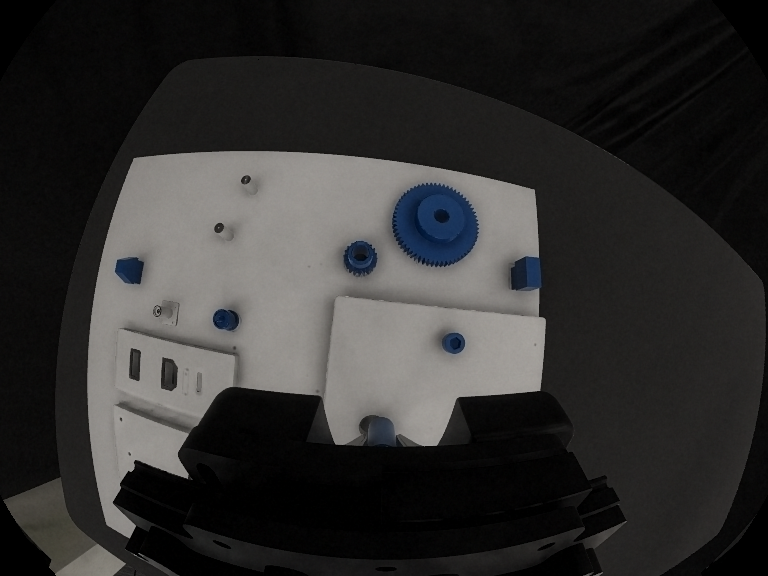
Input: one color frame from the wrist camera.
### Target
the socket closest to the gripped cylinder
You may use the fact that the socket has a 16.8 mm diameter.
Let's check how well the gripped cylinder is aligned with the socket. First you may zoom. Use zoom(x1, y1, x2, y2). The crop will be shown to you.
zoom(330, 390, 430, 490)
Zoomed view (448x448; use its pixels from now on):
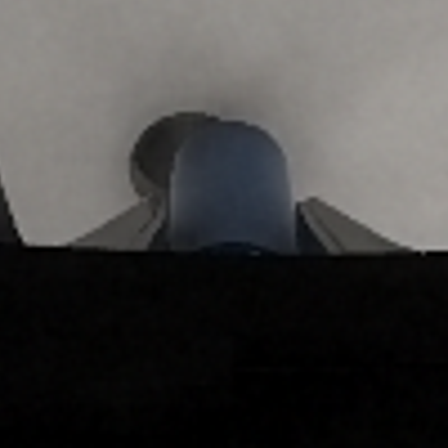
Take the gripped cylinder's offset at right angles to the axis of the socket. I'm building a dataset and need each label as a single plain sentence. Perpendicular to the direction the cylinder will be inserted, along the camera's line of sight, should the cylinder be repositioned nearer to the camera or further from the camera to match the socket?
It should be repositioned nearer to the camera.
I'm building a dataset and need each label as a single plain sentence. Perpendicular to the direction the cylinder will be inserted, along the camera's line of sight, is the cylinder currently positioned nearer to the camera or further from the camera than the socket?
It is positioned further from the camera.
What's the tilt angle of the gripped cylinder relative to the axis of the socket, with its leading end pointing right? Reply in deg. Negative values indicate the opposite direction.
4
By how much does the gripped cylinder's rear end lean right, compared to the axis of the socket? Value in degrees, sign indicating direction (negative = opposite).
-4
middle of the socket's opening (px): (189, 168)
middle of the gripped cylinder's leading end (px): (230, 172)
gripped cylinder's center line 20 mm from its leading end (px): (231, 219)
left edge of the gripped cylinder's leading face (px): (173, 181)
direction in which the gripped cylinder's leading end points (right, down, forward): [-0.01, 0.16, 0.99]
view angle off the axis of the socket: 17°
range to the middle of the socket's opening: 19.7 cm
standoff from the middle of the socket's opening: 2 mm
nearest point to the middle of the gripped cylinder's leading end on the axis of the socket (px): (189, 172)
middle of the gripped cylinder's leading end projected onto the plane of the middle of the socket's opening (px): (229, 168)
